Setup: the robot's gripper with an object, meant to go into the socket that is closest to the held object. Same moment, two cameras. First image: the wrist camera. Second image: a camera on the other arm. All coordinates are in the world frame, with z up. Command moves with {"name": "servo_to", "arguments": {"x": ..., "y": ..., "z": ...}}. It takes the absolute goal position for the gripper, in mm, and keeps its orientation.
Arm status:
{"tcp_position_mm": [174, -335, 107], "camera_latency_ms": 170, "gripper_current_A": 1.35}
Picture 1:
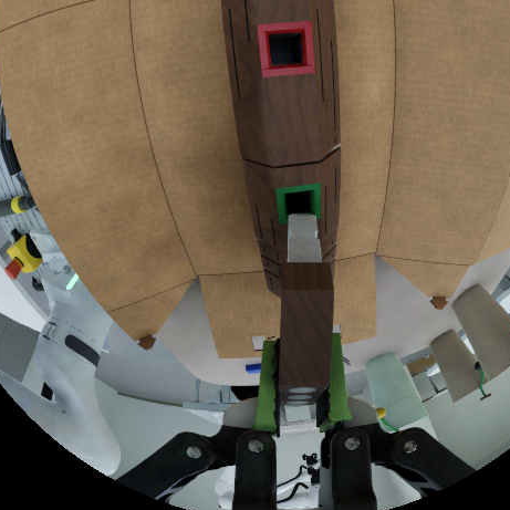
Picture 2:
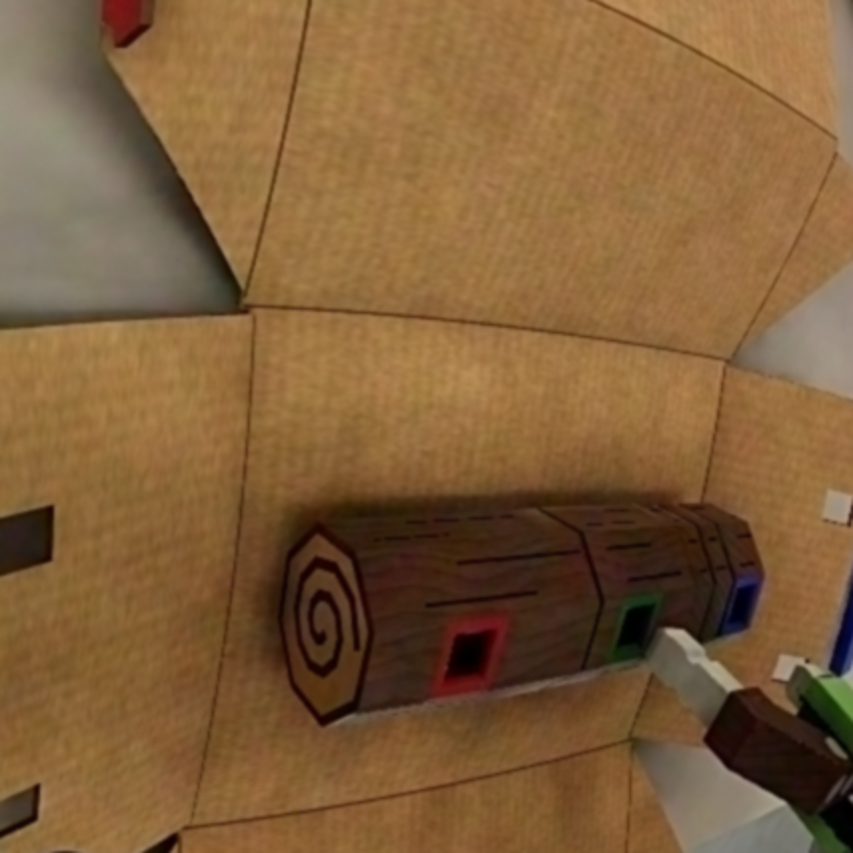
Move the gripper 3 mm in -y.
{"name": "servo_to", "arguments": {"x": 174, "y": -338, "z": 107}}
